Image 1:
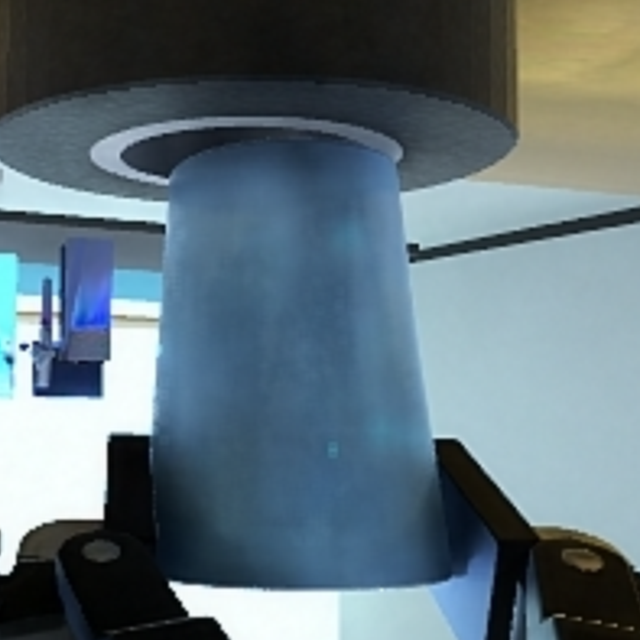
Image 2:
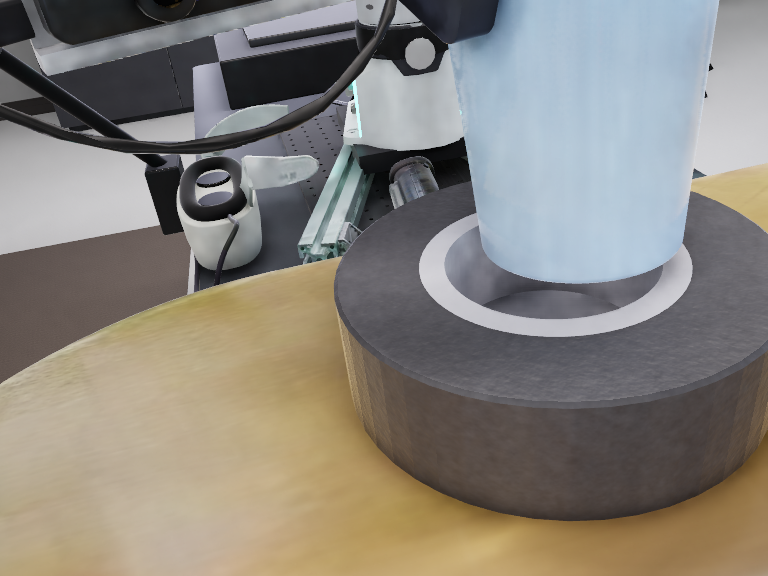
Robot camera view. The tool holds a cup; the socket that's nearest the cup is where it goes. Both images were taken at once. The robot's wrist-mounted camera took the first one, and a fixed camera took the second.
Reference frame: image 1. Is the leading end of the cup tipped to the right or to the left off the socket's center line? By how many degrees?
2 degrees left
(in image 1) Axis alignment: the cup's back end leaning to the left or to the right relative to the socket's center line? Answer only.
right
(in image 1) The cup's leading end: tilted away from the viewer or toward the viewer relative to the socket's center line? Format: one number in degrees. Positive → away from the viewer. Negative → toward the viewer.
4
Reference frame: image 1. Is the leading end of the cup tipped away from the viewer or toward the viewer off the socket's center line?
away
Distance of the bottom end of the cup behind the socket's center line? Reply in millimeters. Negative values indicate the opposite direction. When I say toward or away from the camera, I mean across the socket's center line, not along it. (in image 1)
1.9
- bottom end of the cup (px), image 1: (281, 172)
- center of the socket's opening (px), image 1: (243, 158)
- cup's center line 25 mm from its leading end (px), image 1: (285, 318)
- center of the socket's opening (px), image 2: (550, 258)
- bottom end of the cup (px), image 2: (578, 240)
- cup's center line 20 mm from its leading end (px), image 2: (577, 142)
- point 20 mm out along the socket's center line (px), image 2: (550, 163)
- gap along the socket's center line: 1.9 mm
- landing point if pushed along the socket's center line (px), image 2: (578, 249)
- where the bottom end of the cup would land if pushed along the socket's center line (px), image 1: (281, 161)
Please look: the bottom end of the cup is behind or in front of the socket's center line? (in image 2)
behind
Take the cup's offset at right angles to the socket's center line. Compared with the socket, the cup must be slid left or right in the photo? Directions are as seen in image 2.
Left
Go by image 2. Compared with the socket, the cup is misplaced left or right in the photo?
Right
